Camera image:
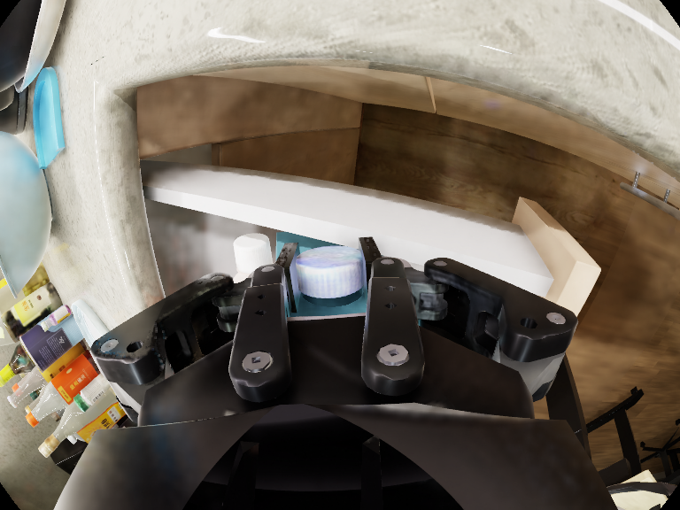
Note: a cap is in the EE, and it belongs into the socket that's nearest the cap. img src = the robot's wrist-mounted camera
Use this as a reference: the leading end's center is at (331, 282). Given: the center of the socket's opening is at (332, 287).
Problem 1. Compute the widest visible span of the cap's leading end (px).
67 px
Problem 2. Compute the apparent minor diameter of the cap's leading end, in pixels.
29 px
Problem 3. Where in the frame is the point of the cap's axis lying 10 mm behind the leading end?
(329, 263)
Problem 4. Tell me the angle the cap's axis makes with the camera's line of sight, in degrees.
65.2 degrees
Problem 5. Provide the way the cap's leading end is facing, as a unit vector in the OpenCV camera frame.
[0.06, 0.94, 0.33]
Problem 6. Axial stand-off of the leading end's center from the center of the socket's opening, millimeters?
9.4 mm
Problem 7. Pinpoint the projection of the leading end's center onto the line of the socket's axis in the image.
(331, 272)
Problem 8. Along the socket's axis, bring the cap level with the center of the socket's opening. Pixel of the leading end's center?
(331, 298)
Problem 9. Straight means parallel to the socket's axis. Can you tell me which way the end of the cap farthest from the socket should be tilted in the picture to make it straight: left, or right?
Right
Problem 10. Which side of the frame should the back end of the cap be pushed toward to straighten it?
Right
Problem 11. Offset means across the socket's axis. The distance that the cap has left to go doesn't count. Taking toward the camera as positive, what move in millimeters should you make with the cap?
-10.3 mm
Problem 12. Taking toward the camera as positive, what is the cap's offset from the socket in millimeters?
10.3 mm
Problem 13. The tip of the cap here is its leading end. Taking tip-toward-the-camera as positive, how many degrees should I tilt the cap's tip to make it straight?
-7.4 degrees
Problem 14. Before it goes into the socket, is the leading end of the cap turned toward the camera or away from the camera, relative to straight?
toward
